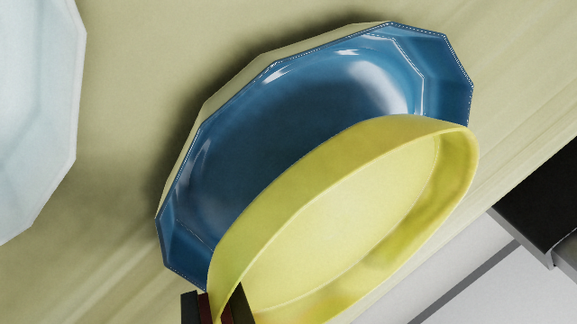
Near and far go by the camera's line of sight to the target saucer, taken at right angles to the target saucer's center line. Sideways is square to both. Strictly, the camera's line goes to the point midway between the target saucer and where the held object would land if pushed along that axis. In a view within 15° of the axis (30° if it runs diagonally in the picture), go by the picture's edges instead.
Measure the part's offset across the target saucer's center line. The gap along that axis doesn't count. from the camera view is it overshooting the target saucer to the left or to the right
to the left
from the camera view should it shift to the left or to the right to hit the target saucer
to the right
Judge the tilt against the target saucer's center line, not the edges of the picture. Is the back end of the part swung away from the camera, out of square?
Yes
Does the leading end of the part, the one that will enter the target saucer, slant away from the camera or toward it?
toward
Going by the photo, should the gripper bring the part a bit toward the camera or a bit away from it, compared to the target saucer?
A bit away from the camera, 5.8 mm.
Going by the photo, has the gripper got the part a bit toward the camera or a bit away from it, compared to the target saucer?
A bit toward the camera, 5.8 mm.
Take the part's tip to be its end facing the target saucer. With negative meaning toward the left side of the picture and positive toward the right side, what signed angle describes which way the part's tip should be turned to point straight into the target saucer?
+4°
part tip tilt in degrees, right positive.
-4
